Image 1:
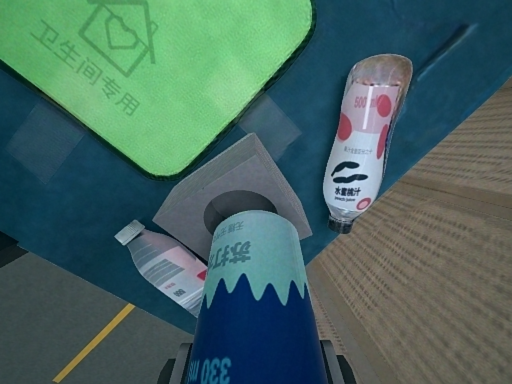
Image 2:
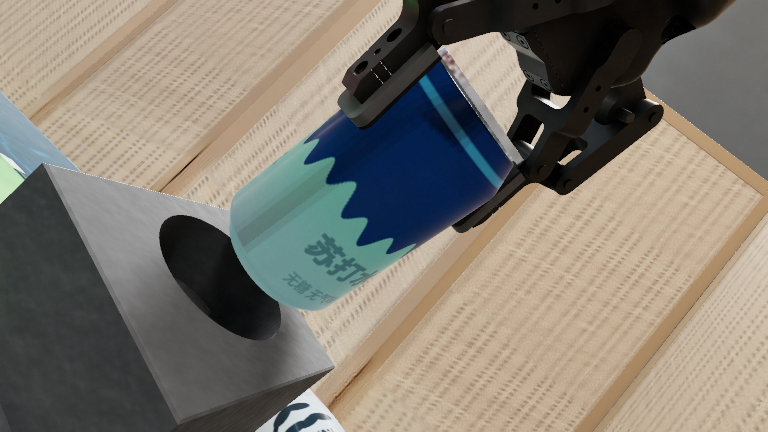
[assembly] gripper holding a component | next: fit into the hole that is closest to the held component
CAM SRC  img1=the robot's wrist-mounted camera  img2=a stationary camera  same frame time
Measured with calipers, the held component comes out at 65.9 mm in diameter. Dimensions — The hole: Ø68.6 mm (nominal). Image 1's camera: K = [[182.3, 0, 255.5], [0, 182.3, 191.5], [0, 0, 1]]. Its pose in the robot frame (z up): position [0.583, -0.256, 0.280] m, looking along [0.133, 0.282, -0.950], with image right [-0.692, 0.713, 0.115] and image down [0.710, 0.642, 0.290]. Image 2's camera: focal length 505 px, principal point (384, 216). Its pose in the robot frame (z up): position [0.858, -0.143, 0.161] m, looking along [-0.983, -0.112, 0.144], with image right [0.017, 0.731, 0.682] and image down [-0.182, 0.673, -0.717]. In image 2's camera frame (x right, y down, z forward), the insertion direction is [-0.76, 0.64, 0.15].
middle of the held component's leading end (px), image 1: (255, 230)
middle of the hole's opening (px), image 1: (241, 221)
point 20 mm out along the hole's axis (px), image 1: (240, 237)
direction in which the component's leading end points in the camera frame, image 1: [-0.01, -0.68, 0.73]
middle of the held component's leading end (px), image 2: (273, 256)
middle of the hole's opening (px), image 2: (225, 275)
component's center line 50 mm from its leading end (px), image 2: (357, 195)
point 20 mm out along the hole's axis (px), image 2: (258, 246)
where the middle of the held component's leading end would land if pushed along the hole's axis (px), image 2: (245, 280)
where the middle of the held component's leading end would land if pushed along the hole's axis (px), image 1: (255, 216)

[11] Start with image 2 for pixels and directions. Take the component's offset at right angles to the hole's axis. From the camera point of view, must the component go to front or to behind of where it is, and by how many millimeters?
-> To front, 11.6 mm

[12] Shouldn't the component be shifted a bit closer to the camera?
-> Yes

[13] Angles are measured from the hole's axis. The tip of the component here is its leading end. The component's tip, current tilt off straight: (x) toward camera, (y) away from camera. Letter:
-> y

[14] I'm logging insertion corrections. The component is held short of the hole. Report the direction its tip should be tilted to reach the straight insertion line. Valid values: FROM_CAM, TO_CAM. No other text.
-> TO_CAM

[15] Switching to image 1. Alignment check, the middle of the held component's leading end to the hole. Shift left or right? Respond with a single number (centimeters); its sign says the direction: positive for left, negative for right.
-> 1.26

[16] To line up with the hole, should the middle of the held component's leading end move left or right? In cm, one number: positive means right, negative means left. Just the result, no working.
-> -1.26
